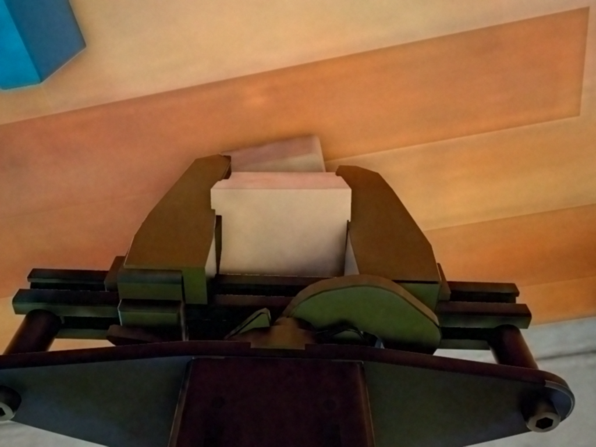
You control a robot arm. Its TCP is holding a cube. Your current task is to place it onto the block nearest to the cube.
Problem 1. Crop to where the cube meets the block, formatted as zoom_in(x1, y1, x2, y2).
zoom_in(150, 60, 450, 360)
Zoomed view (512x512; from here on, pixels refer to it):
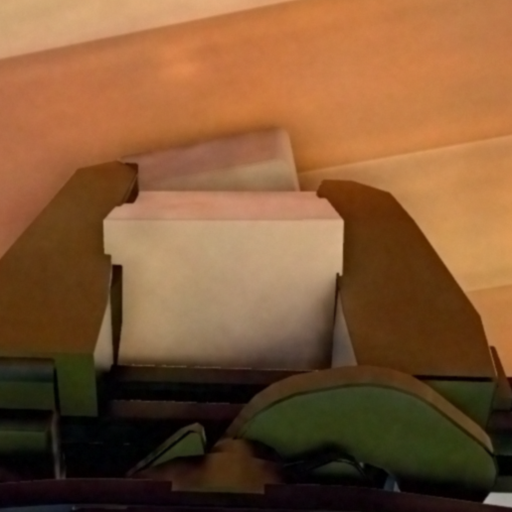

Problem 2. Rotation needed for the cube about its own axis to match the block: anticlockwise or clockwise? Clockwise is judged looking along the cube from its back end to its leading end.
Anticlockwise

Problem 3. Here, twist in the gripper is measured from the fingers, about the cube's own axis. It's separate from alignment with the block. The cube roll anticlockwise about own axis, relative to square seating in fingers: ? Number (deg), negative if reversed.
+2.0

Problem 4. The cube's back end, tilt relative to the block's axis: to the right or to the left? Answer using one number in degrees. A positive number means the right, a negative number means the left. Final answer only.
+0.1

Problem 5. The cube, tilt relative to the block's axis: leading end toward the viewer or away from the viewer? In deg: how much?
21.0° away

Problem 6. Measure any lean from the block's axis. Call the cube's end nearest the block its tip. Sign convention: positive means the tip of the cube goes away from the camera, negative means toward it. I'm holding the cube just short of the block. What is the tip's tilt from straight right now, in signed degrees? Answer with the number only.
21.0

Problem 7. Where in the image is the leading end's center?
(225, 282)

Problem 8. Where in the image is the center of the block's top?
(214, 256)

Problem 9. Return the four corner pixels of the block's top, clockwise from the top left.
(98, 194), (289, 159), (321, 312), (148, 341)

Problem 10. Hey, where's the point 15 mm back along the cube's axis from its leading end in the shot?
(224, 305)

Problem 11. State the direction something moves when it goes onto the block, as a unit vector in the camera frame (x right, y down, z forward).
[0.01, -0.55, 0.84]

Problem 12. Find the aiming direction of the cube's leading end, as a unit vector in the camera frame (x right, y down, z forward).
[-0.02, -0.21, 0.98]

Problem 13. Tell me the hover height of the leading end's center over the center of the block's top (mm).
7.3

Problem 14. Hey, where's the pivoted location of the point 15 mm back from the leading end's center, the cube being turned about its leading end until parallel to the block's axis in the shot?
(221, 340)

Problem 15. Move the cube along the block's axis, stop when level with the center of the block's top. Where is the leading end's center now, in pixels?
(226, 257)
